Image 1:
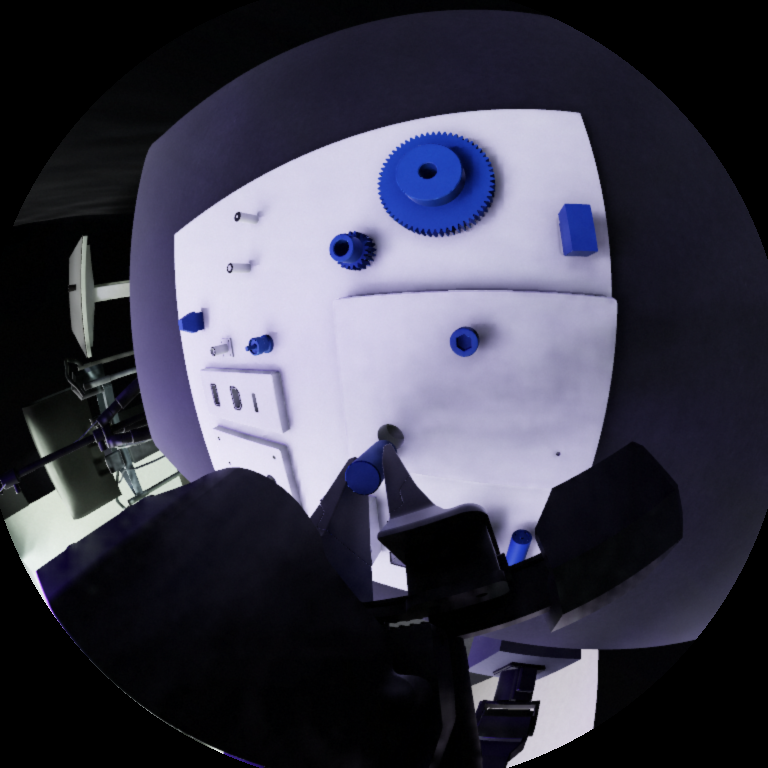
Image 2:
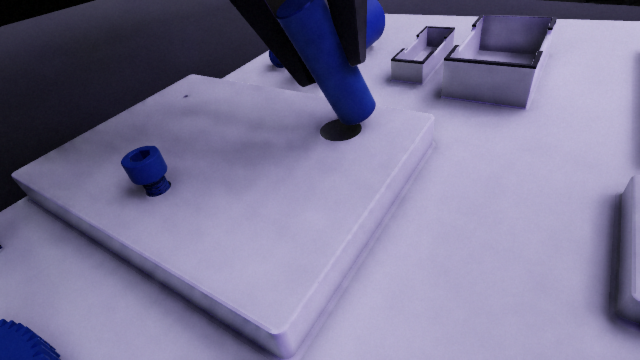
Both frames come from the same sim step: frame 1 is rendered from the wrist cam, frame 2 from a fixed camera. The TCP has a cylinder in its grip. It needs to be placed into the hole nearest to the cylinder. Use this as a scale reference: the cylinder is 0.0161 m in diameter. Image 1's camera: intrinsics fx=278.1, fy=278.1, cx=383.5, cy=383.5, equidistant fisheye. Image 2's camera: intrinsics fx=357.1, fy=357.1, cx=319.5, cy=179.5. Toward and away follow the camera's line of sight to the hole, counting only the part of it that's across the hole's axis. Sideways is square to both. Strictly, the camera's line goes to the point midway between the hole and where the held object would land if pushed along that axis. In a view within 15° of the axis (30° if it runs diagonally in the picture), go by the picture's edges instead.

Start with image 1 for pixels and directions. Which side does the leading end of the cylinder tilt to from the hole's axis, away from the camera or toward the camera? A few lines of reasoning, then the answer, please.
If it were straight, the cylinder would be seen about 39° from end-on
It's seen about 17° from end-on
Its tail end leans 39 - 17 = 22° toward the camera, so its leading end points away from the camera
Answer: away

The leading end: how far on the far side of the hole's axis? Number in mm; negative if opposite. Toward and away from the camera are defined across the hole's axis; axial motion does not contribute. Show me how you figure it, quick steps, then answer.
Image 1: leading end at (384, 452), hole at (390, 437)
Image 2: leading end at (357, 111), hole at (340, 129)
Let g be the gap along the axis, d the offset away from image 1's camera, and s the offset to the right in image 1
s ≈ 3.0 mm
In image 1 it looks 9.7 mm out along the axis: 0.58 g + 0.81 d - 0.01 s = 9.7
In image 2 it looks 6.3 mm out along the axis: 0.85 g + 0.17 d + 0.49 s = 6.3
Solving: g = 3.8 mm, d = 9.3 mm
Answer: 9.3
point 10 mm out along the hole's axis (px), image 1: (383, 445)
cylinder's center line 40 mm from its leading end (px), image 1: (367, 472)
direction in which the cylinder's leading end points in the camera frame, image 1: [0.19, 0.01, 0.98]
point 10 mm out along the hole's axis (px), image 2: (337, 107)
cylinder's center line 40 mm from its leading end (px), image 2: (310, 26)
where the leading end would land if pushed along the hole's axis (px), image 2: (358, 119)
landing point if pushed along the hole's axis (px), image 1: (386, 449)
